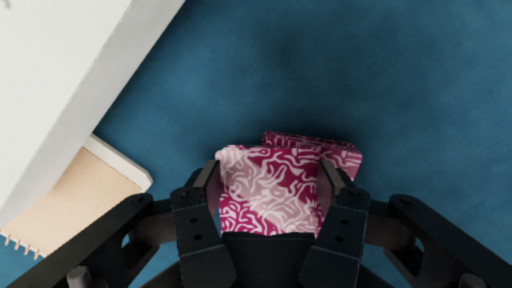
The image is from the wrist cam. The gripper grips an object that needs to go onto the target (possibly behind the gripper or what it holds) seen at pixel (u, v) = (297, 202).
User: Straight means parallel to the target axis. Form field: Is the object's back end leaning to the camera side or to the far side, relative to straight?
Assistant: The back end leans 15° to the camera side.
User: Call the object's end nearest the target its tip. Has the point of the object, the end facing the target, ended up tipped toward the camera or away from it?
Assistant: Away from it
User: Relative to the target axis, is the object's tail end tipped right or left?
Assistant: right
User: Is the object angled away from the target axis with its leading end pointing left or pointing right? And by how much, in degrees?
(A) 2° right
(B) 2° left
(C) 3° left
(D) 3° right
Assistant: C
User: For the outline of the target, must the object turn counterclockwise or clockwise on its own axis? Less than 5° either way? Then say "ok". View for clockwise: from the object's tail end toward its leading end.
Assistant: clockwise
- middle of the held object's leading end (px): [270, 214]
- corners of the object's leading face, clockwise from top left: [222, 144], [322, 146], [314, 276], [226, 273]
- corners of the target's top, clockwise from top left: [266, 135], [364, 154], [322, 254], [245, 239]
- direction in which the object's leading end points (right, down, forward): [0.05, -0.22, 0.97]
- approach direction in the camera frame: [0.10, -0.47, 0.88]
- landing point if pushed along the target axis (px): [271, 200]
